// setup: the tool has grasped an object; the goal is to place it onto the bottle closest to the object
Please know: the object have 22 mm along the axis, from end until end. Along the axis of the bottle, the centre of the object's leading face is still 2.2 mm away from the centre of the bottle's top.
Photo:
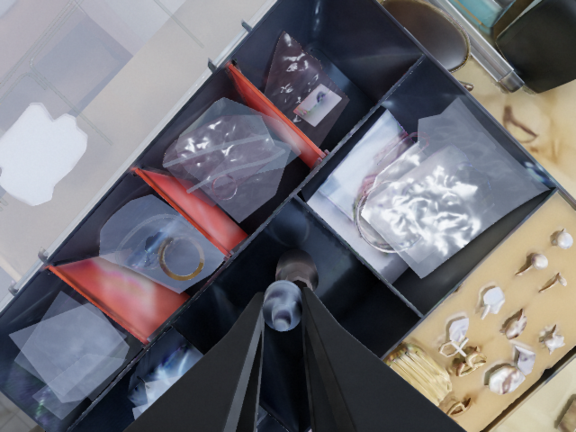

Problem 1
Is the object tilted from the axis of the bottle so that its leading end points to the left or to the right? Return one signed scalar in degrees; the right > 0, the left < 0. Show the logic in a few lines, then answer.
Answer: Leading end at [283, 299]
20 mm back along its center line: [282, 321]
If it were straight, that would be at [281, 321]
The difference has a component of 0.7 px to the right
At about 2.86 px/mm, that's 0.7 / 2.86 = 0.2 mm
Its rear end leans asin(0.2 / 20) = 1° that way, so its leading end points to the left
Final answer: -1
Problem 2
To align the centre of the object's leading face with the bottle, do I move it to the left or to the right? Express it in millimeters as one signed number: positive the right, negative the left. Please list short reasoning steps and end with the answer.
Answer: Leading end at [283, 299], bottle at [297, 290]
Gap along the axis ≈ 2.2 mm
Pushed straight on, it lands at [283, 297]
Its miss has a component of 13.9 px to the left
Scale that way ≈ 2.3 px/mm
Offset = 13.9 / 2.3 = 6.0 mm
Final answer: 6.0
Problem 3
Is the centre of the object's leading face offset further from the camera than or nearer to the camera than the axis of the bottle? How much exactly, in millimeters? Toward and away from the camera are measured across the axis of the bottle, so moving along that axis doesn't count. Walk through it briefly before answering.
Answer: Leading end at [283, 299], bottle at [297, 290]
Gap along the axis ≈ 2.2 mm
Pushed straight on, it lands at [283, 297]
Its miss has a component of 6.6 px further from the camera
Scale that way ≈ 2.24 px/mm
Offset = 6.6 / 2.24 = 2.9 mm
Final answer: further, 2.9 mm
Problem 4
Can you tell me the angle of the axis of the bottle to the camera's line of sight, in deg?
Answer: 20°
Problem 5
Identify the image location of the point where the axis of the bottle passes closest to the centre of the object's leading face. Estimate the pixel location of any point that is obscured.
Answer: [297, 292]
